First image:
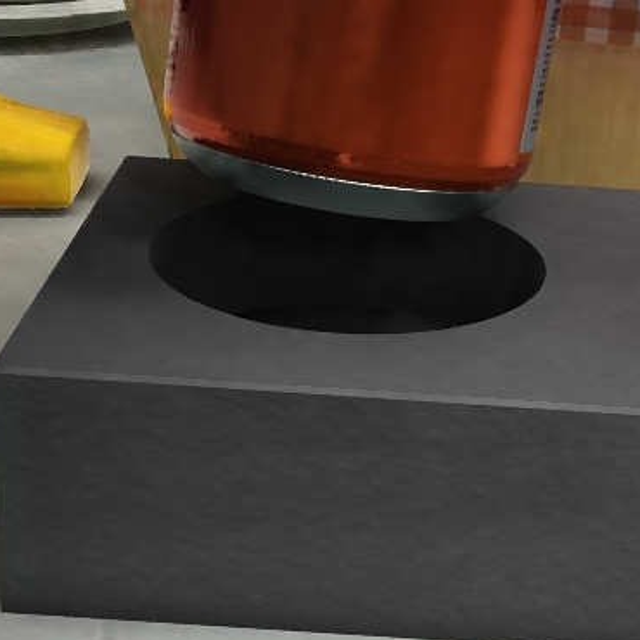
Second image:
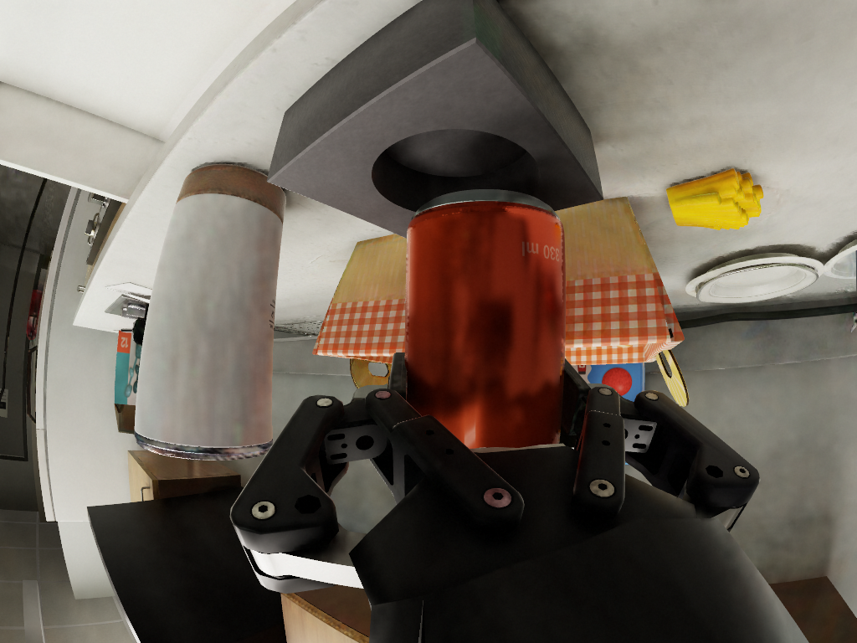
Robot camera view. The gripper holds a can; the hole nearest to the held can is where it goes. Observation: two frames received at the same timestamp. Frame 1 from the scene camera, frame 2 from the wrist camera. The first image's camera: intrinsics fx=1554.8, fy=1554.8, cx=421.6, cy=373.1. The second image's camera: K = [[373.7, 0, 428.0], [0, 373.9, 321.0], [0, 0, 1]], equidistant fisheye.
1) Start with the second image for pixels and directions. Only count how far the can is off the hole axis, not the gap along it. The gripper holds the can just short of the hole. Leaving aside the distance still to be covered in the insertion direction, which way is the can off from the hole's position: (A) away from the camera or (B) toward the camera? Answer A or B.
A

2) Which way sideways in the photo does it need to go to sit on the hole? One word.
left

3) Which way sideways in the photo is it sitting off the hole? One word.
right

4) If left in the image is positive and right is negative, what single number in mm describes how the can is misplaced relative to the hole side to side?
-12.0 mm

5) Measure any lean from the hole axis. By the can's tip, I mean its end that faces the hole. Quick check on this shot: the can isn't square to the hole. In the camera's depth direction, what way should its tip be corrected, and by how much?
Away from the camera, 10.0°
